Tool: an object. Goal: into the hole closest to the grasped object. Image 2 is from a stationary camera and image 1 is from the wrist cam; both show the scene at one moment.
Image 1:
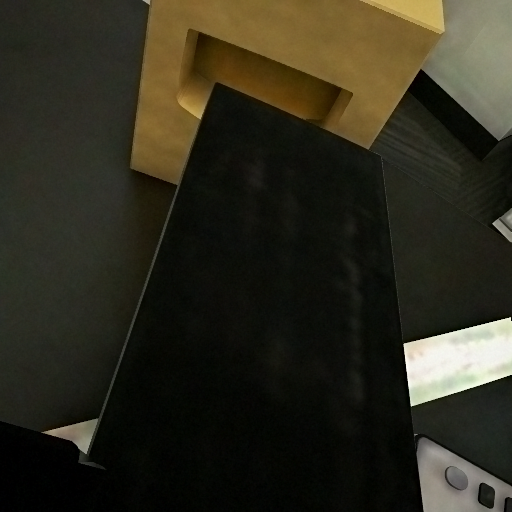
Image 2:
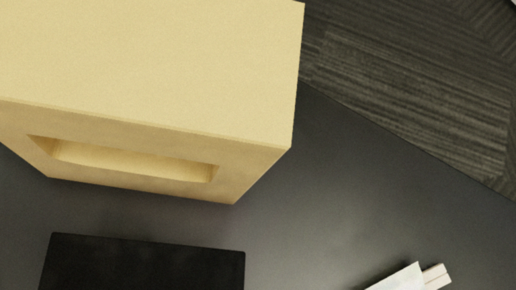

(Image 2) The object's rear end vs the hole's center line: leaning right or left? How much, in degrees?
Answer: right, 2 degrees
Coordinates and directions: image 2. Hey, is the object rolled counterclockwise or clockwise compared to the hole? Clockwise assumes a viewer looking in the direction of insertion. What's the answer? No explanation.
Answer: clockwise
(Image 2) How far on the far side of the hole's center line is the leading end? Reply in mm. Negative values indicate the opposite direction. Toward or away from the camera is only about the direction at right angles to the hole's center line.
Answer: -4.1
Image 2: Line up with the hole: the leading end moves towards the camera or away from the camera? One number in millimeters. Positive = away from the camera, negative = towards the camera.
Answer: +4.1
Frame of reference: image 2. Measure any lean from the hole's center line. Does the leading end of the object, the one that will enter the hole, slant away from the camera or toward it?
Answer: away
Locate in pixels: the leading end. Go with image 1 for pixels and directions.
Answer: (281, 156)
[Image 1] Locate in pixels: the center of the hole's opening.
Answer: (258, 100)
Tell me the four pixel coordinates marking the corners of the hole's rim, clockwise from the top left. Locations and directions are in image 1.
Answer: (188, 26), (354, 92), (316, 162), (172, 108)
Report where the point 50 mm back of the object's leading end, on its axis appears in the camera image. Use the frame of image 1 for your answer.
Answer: (265, 277)
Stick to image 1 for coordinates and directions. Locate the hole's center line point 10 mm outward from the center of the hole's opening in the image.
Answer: (252, 118)
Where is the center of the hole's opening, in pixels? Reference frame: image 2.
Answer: (130, 162)
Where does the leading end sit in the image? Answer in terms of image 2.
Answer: (151, 248)
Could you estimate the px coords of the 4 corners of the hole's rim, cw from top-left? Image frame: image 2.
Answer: (24, 133), (220, 165), (210, 185), (54, 160)
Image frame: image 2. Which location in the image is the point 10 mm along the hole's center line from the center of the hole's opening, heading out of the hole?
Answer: (124, 192)
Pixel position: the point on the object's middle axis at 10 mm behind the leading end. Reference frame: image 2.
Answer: (146, 282)
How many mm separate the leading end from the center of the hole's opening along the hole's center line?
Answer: 26.3 mm
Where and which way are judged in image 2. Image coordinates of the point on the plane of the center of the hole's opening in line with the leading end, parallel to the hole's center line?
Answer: (166, 166)
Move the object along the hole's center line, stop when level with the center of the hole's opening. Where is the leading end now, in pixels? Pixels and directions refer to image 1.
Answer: (293, 106)
